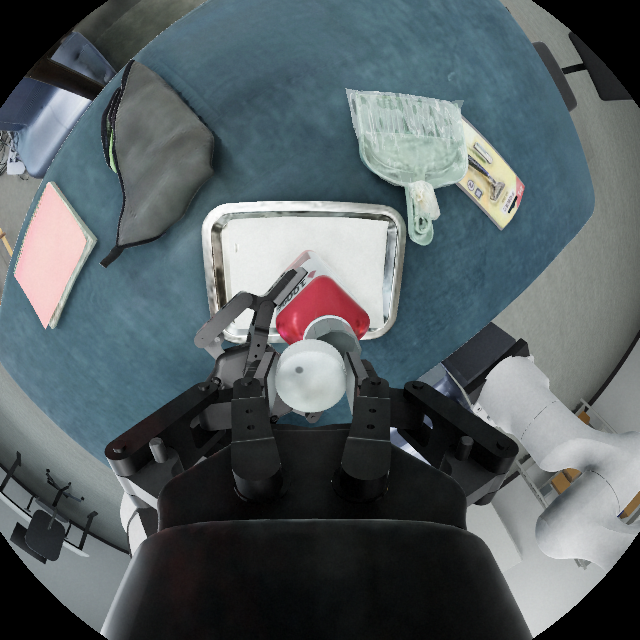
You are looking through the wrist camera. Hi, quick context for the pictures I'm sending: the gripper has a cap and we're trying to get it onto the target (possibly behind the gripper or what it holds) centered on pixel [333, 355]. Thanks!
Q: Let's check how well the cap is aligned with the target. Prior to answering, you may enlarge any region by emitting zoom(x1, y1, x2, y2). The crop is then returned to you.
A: zoom(250, 260, 430, 440)
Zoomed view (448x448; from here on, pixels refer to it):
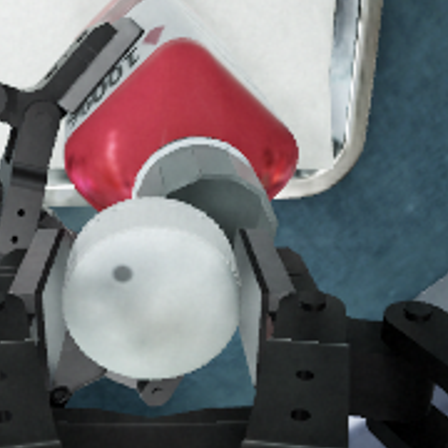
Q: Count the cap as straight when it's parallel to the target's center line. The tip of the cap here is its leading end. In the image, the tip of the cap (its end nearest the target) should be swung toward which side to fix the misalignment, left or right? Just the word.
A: left
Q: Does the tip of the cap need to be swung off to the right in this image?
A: No.
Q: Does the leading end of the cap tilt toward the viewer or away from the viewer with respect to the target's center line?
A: Away
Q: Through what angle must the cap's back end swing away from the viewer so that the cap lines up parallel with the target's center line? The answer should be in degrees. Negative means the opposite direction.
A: 7
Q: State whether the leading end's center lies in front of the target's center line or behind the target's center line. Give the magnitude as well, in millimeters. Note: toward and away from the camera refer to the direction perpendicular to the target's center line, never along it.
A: Behind, 4.2 mm
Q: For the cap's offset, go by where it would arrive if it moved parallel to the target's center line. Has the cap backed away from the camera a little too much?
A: Yes
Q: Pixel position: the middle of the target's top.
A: [208, 236]
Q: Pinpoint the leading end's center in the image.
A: [151, 272]
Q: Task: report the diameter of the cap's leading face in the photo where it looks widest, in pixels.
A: 167 px
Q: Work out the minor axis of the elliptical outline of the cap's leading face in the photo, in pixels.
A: 145 px
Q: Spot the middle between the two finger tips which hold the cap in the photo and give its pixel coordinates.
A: [152, 275]
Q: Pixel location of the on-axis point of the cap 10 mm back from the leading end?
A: [152, 293]
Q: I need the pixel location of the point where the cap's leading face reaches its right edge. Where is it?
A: [233, 255]
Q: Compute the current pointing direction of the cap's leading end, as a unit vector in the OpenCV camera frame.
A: [-0.05, -0.31, 0.95]
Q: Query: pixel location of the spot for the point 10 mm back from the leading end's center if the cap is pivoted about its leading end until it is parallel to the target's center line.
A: [155, 297]
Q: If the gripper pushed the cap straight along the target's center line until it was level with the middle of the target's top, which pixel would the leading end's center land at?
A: [150, 263]
